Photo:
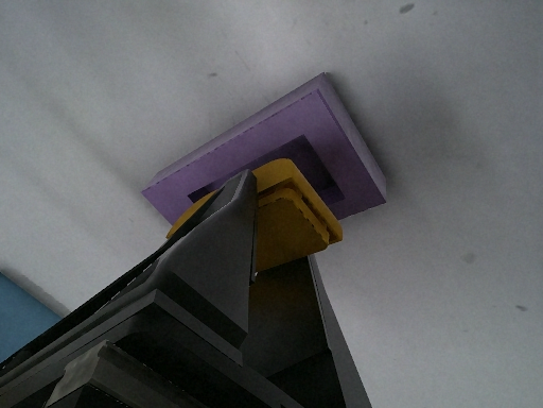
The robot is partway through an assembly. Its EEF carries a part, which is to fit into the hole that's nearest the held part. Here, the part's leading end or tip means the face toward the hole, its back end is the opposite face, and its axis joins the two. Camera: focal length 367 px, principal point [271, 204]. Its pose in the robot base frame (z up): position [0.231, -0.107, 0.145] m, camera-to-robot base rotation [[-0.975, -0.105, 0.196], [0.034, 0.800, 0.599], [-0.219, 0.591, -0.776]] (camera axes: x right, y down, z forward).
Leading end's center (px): [259, 206]
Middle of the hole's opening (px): [261, 196]
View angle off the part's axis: 43 deg
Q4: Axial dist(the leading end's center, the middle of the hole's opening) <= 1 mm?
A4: No
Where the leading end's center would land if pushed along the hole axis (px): [264, 194]
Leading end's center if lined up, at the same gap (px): [256, 208]
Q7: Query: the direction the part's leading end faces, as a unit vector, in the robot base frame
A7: [0.02, -0.06, -1.00]
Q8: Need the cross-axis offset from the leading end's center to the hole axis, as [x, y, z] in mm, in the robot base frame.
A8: [1.1, 1.2, 0.0]
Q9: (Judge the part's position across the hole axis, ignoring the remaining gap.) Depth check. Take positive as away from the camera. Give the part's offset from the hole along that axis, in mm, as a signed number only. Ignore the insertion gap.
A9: -1.5
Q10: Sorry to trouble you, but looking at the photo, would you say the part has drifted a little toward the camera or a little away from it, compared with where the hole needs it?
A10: toward
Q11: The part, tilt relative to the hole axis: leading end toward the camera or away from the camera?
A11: Toward
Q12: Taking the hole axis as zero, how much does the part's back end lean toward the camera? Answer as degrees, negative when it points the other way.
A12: -3
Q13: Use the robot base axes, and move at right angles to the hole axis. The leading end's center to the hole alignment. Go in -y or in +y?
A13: +y
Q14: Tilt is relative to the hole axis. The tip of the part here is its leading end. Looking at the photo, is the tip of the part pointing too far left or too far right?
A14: It's pointing too far left.
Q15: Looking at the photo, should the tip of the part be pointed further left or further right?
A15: It should be pointed further right.
